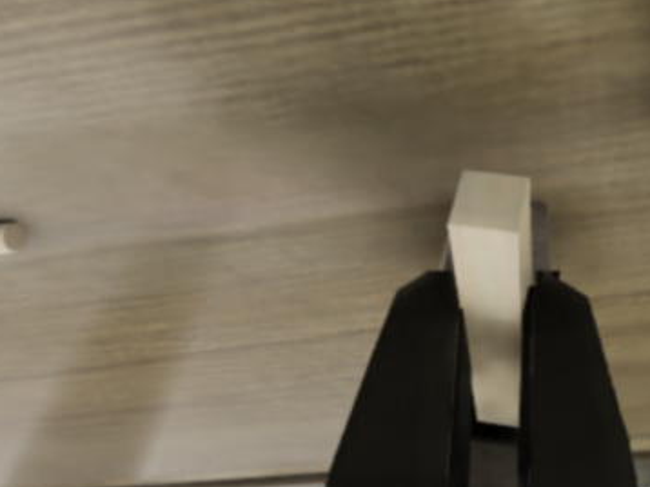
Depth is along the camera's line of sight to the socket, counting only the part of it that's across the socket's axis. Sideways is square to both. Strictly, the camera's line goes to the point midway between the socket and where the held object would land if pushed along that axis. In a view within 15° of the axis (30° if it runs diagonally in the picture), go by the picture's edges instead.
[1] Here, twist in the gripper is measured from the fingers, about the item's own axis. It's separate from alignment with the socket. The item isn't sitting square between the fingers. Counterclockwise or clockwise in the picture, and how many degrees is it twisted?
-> Clockwise, 9°
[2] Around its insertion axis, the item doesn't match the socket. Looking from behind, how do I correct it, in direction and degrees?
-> Counter-clockwise by 7°
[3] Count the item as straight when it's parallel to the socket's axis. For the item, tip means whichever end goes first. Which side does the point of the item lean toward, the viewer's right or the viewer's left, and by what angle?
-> The viewer's right, 12°
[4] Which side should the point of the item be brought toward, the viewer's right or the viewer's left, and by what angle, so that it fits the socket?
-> The viewer's left, 12°
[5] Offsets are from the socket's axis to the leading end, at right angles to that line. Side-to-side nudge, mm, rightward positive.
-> -2.4 mm
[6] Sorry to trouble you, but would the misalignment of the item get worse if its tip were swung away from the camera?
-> Yes
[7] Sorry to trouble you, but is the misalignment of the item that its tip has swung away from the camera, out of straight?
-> Yes
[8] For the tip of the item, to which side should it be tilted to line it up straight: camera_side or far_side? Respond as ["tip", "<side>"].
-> ["tip", "camera_side"]
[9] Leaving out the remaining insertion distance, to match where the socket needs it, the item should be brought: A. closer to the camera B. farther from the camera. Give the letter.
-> A
